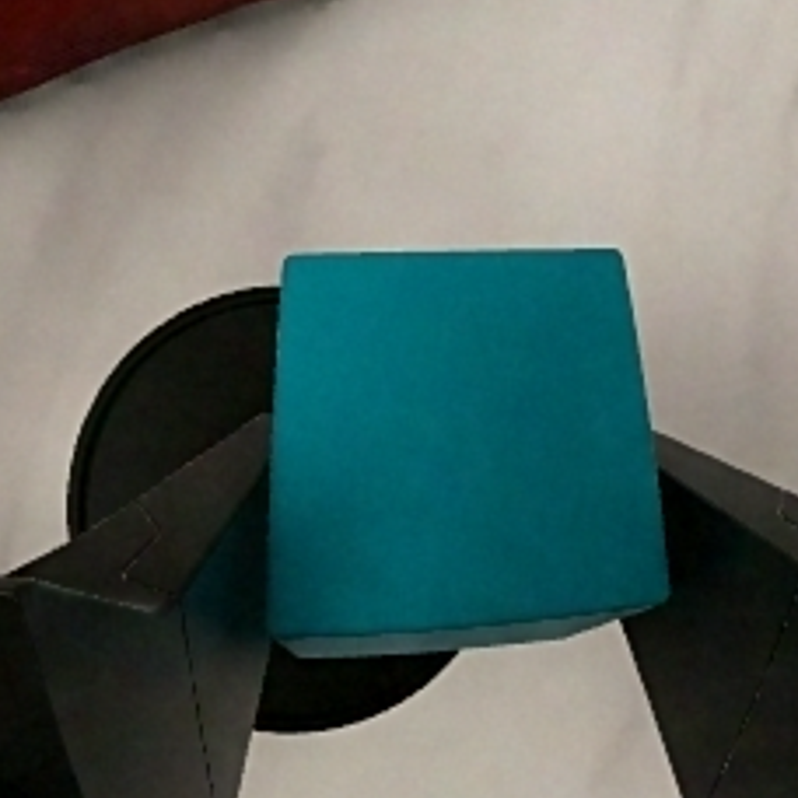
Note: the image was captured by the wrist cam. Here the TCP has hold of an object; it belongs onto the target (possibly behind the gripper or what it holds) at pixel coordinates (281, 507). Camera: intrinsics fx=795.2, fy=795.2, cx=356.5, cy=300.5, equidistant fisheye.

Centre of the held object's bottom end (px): [433, 512]
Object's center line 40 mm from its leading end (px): [479, 419]
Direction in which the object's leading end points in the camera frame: [-0.03, 0.48, 0.87]
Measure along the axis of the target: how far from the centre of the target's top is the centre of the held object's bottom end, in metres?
Unclear when looking along the axis: about 0.026 to 0.042 m. A look from the side would settle it.
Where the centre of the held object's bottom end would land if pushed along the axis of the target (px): [413, 506]
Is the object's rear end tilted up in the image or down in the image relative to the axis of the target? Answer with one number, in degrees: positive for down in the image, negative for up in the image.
-16
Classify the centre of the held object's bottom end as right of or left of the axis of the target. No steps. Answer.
Right
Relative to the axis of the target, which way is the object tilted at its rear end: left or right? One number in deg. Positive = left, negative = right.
-1
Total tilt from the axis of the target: 16°
